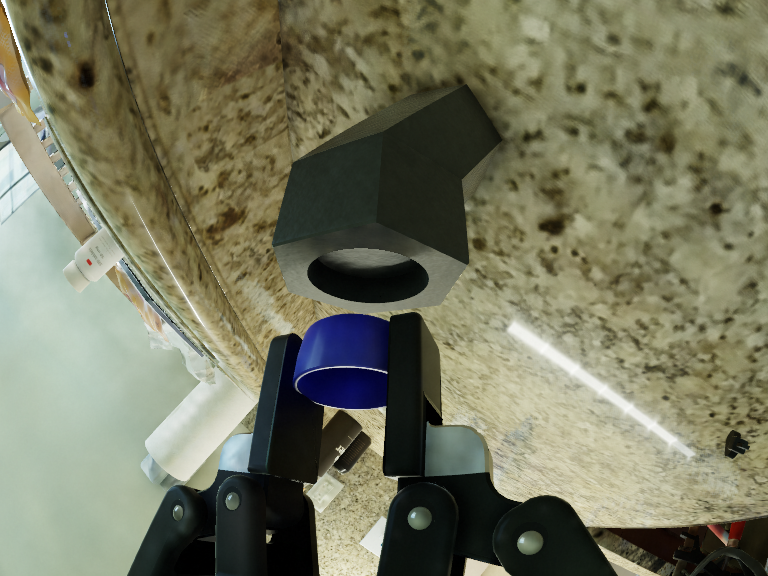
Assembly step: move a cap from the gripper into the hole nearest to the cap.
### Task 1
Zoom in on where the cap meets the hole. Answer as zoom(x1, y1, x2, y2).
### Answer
zoom(240, 200, 490, 450)
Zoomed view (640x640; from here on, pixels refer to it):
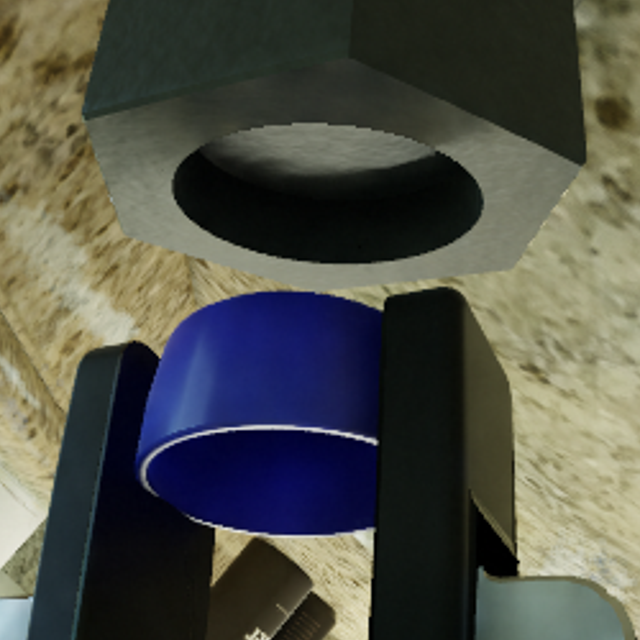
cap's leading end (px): (296, 357)
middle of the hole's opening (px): (326, 205)
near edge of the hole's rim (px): (334, 124)
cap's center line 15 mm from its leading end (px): (287, 489)
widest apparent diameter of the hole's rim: 311 px
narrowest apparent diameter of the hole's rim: 139 px
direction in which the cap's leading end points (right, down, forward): [0.02, -0.79, 0.62]
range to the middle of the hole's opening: 10.0 cm
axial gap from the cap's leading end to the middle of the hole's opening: 17.9 mm
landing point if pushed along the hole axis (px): (309, 204)

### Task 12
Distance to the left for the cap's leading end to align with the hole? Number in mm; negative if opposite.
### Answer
-2.0

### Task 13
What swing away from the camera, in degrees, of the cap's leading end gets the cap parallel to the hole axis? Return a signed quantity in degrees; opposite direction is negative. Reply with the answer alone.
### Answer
-13.9

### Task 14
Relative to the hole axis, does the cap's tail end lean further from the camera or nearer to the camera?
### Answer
nearer

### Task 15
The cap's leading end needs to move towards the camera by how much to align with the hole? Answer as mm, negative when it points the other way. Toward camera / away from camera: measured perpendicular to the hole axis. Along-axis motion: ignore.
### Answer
+0.3
